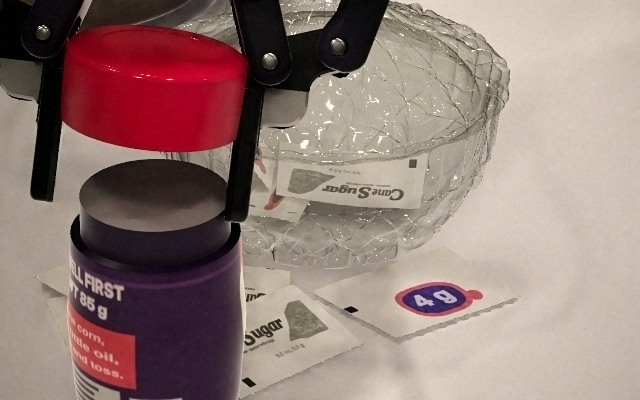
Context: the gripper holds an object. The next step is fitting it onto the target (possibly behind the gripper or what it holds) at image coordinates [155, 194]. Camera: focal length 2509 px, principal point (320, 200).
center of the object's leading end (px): (149, 121)
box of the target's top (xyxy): [80, 159, 230, 231]
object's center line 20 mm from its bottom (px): (157, 52)
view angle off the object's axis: 72°
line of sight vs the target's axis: 61°
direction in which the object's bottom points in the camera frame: [-0.13, 0.93, 0.33]
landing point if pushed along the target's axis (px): (150, 184)

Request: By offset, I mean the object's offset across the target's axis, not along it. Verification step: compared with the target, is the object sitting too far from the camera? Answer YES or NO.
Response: YES

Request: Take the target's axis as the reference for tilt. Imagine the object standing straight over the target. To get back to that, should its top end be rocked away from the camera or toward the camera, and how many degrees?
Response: Toward the camera, 9 degrees.

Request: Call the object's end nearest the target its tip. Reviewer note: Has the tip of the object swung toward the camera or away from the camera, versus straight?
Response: The tip has swung 9° toward the camera.

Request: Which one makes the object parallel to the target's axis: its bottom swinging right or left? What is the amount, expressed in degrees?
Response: right, 7°

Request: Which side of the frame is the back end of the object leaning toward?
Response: Right
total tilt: 11°
